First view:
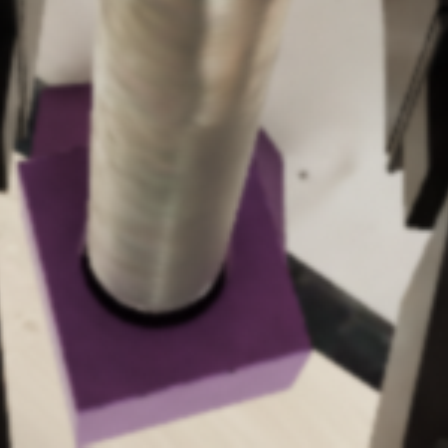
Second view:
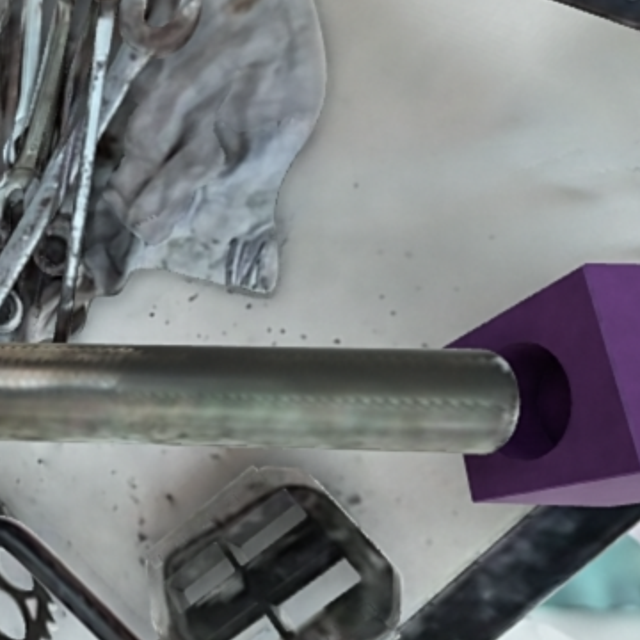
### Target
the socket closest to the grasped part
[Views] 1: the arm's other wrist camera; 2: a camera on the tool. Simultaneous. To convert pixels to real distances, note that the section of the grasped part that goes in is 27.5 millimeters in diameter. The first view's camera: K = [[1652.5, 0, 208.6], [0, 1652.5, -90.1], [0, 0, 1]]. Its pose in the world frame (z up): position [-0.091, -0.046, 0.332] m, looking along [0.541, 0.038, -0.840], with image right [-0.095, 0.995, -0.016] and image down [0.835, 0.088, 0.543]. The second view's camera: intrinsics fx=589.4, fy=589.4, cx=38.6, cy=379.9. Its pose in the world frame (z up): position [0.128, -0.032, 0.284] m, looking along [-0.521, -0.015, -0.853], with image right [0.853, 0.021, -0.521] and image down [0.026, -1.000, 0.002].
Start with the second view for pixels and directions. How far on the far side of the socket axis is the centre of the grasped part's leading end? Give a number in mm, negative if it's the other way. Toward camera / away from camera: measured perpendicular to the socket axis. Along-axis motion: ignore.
-2

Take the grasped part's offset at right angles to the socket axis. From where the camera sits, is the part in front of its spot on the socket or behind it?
in front

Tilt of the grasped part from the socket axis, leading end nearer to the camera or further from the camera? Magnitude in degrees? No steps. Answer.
Nearer, 2 degrees
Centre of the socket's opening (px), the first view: (156, 251)
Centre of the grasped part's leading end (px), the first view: (156, 245)
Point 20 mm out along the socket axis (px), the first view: (160, 223)
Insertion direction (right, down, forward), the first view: [-0.07, 0.46, 0.89]
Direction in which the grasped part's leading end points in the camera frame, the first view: [-0.07, 0.49, 0.87]
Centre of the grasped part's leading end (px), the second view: (481, 401)
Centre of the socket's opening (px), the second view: (519, 401)
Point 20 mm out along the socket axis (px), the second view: (443, 399)
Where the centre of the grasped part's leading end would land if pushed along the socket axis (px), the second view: (524, 402)
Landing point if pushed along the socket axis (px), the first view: (154, 259)
